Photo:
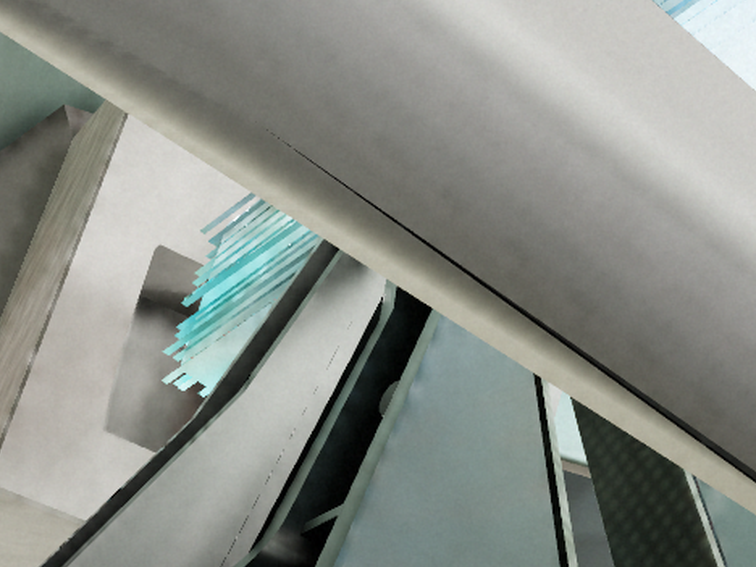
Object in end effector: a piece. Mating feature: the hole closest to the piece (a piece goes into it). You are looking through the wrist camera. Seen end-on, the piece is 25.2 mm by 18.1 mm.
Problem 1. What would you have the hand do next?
Swing the piece's tail end 11° to the left and 9° toward the bottom of the picture, pivoting on its leading end. Roll it 5° anticlockwise, as seen from its tail end. Shift the piece 2.7 mm to the right and 2.7 mm toward the top of the picture. Then guide it straight in.
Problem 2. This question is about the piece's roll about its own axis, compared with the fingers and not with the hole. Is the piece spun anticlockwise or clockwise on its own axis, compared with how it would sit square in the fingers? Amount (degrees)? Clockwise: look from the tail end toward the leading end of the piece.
1° clockwise
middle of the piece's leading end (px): [231, 337]
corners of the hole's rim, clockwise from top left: [157, 242], [285, 303], [234, 486], [93, 427]
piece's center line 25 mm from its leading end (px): [359, 249]
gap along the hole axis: 18.2 mm
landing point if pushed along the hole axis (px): [174, 377]
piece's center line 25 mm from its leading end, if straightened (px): [325, 272]
